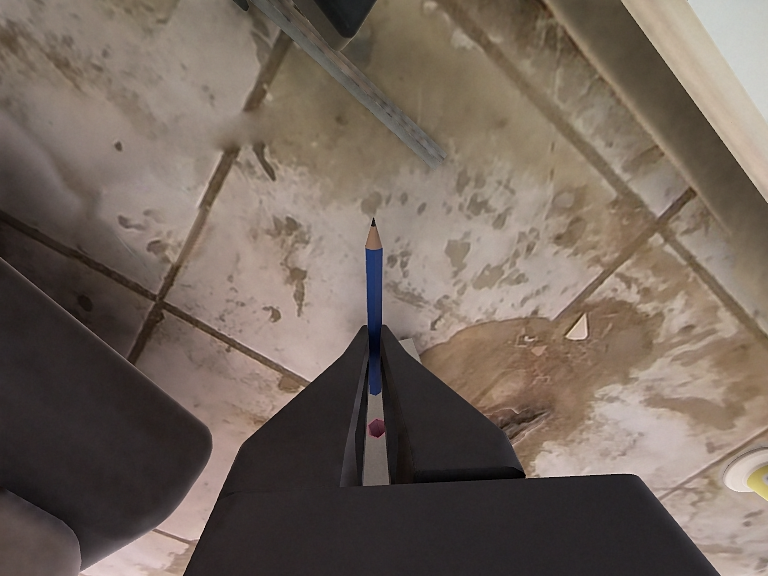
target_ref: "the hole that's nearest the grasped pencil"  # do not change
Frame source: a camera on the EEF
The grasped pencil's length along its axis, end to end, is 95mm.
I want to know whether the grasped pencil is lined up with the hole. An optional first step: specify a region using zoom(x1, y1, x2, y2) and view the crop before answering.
zoom(290, 340, 430, 480)
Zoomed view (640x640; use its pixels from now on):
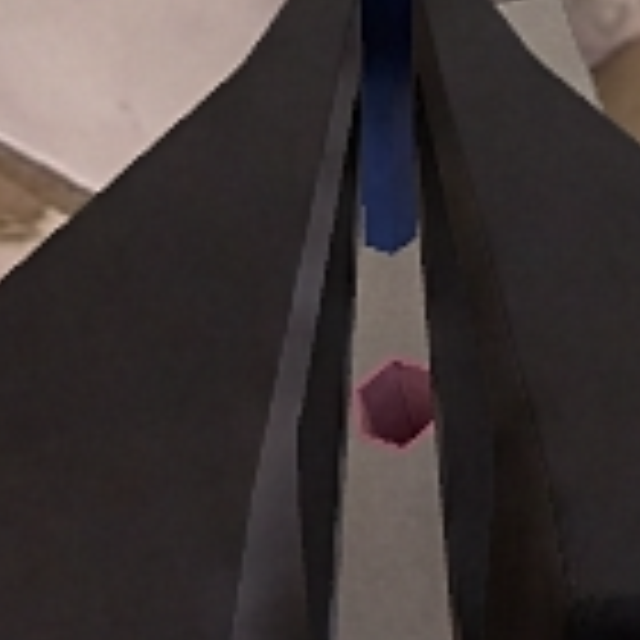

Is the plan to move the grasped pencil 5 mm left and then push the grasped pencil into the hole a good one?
Not yet. Swing the grasped pencil's rear end 10.0 degrees left, pivoting on its leading end. Then make that move, and guide it straight in.
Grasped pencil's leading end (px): (388, 228)
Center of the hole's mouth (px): (398, 402)
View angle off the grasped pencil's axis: 37.1 degrees
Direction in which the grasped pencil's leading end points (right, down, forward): [-0.01, 0.87, 0.50]
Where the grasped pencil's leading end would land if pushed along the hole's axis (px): (431, 379)
